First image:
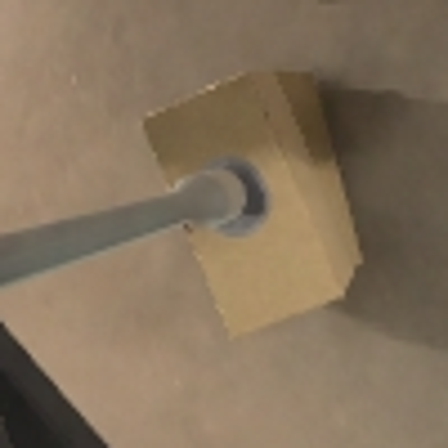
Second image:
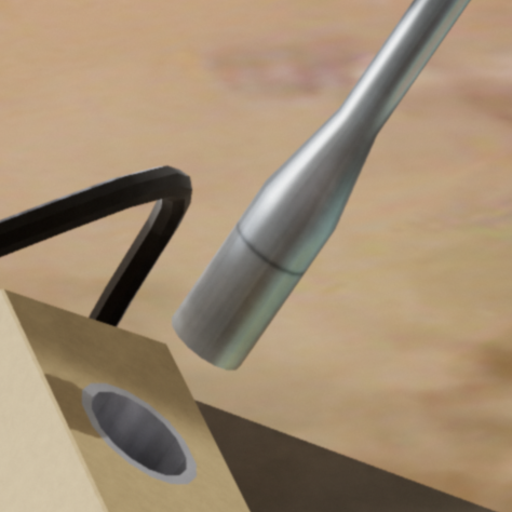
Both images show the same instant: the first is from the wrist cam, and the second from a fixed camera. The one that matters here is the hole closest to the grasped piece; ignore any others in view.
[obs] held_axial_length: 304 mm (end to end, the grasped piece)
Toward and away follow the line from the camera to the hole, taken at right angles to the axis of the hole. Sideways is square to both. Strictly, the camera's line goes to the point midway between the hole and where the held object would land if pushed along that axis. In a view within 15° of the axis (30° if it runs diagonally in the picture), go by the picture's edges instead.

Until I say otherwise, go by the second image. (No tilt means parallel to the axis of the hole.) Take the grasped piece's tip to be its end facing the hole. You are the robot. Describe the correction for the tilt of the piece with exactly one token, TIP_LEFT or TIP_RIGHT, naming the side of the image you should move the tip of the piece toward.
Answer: TIP_LEFT

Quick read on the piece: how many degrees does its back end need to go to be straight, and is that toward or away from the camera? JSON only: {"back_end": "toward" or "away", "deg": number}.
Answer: {"back_end": "toward", "deg": 3}

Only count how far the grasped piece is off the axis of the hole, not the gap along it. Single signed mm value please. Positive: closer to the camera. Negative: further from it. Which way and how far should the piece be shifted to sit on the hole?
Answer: 2.9

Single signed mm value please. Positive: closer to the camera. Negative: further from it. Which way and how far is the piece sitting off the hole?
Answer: -2.9
